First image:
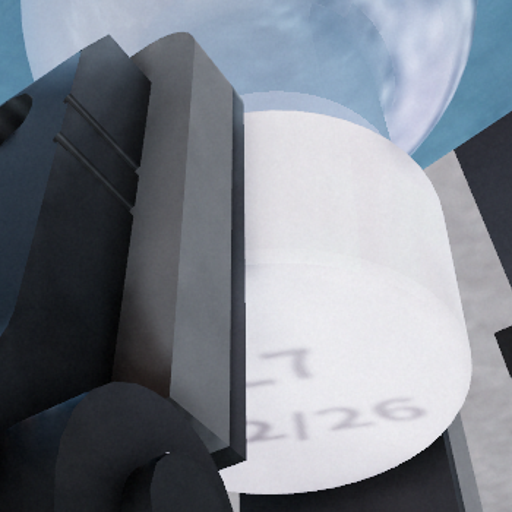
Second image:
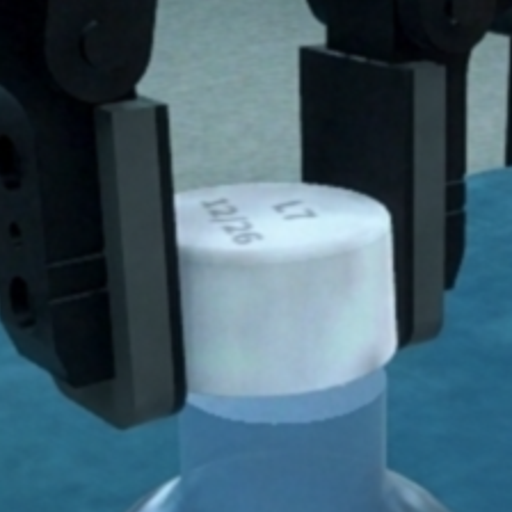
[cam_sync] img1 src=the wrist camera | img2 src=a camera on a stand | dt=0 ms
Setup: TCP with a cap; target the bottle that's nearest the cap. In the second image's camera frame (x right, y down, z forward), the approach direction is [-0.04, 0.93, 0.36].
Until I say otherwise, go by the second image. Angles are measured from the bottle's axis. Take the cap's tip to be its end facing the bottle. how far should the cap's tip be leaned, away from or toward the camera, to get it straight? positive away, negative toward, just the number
+3°
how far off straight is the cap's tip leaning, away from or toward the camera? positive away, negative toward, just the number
-3°
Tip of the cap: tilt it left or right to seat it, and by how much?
Left by 2°
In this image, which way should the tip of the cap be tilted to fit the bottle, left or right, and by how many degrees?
Left, 2 degrees
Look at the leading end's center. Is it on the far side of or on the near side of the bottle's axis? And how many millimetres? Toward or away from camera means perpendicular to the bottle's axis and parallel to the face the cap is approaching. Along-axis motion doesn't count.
near side, 0.1 mm
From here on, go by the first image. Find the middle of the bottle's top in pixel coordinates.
(266, 208)
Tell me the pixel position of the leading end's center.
(270, 249)
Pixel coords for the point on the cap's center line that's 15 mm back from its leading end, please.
(276, 376)
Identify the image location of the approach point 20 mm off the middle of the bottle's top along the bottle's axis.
(287, 368)
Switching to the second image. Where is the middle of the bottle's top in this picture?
(282, 377)
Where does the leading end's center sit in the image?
(267, 348)
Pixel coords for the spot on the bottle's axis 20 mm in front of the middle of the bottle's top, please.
(280, 226)
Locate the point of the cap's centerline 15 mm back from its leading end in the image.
(261, 232)
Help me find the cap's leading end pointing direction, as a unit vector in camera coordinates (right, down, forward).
[0.00, 0.95, 0.32]
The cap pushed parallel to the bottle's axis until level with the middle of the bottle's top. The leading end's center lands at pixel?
(267, 377)
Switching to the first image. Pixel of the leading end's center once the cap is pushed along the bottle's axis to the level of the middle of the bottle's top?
(266, 222)
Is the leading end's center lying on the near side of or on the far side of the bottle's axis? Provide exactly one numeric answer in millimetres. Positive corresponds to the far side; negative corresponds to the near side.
1.8
